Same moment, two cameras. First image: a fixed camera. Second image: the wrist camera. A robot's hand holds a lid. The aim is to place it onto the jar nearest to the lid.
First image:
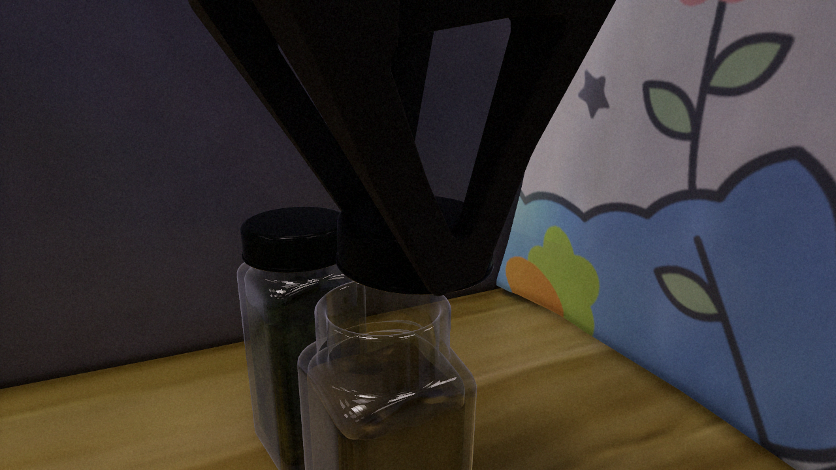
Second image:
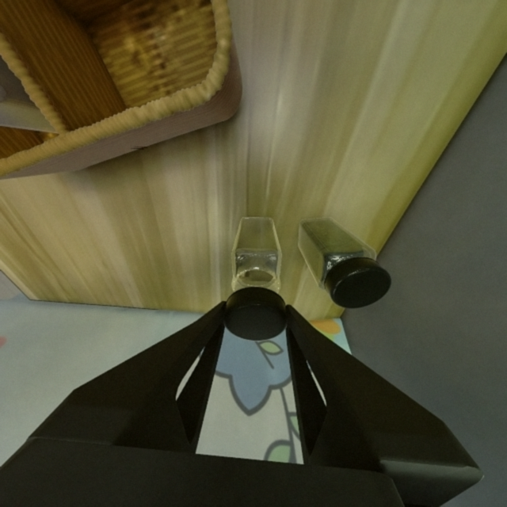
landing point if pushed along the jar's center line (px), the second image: (255, 296)
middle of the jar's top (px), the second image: (256, 286)
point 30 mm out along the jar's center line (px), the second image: (255, 323)
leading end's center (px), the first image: (414, 260)

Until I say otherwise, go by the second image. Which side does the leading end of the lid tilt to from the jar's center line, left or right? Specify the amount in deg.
right, 1°
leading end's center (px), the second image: (255, 307)
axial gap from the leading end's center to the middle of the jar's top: 11.2 mm
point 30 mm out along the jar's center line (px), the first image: (382, 199)
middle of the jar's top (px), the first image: (383, 303)
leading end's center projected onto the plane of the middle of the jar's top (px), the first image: (414, 296)
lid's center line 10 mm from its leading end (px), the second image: (255, 320)

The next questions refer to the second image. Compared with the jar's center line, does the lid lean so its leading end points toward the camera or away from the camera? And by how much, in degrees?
toward, 1°

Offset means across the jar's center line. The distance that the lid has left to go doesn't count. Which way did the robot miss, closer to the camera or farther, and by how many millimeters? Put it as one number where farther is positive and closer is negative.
+9.9 mm

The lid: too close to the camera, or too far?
Too far
